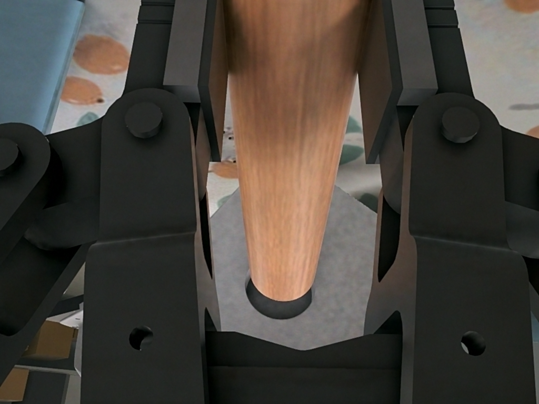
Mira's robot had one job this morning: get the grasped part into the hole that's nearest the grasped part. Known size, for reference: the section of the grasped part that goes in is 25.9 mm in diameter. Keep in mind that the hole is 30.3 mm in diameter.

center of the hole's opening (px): (280, 284)
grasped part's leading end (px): (282, 270)
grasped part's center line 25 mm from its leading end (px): (284, 241)
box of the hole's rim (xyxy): [245, 251, 315, 319]
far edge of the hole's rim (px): (285, 251)
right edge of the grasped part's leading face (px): (315, 275)
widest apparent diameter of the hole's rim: 71 px
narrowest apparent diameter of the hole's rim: 68 px
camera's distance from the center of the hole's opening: 22.0 cm
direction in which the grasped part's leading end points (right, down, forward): [0.00, 0.53, 0.85]
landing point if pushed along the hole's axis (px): (280, 285)
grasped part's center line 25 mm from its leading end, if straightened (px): (285, 249)
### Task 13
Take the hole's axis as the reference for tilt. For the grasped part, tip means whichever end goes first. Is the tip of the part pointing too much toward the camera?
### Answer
Yes
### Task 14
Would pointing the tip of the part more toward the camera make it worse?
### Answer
Yes
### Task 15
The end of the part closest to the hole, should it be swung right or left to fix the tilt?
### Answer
It should be swung left.
